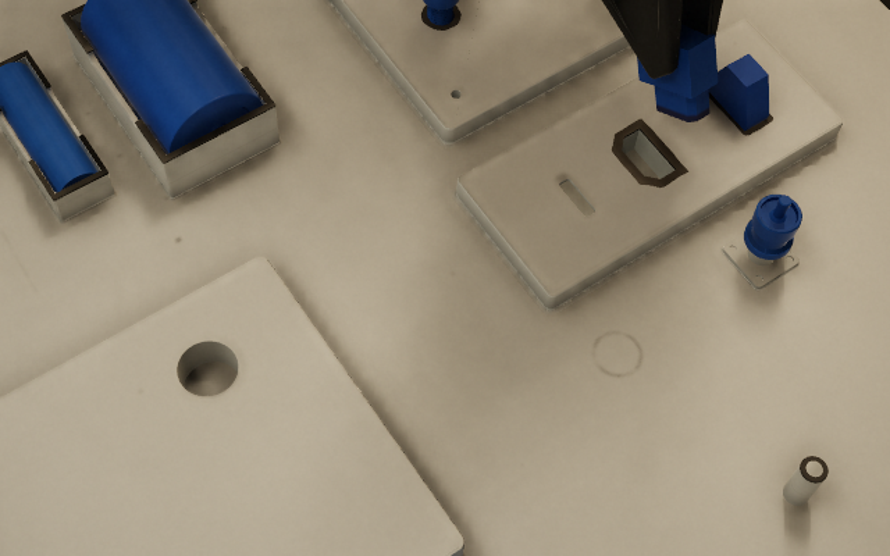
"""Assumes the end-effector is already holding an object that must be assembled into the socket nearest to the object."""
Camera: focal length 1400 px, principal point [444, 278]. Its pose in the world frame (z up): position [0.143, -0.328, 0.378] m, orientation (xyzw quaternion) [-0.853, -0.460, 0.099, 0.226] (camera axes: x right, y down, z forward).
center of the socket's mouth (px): [645, 155]
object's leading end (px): [680, 111]
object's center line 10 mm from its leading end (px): [678, 82]
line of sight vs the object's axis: 59.9°
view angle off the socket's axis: 34.9°
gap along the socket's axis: 13 mm
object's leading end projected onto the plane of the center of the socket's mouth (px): [673, 134]
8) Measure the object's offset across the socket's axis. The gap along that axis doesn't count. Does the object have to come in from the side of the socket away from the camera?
Yes
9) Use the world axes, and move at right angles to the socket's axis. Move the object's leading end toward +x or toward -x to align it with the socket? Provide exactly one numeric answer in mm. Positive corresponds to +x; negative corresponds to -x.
2
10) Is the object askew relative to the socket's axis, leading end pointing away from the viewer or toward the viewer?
toward
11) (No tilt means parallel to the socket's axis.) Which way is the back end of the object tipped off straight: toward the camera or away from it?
The back end is tipped away from the camera.
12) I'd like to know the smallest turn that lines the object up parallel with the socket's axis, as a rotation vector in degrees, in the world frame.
[4, 28, 0]
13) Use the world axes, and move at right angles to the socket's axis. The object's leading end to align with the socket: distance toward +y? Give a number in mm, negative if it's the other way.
-12
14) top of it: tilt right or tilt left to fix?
right
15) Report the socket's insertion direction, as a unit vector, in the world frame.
[0.00, 0.00, -1.00]
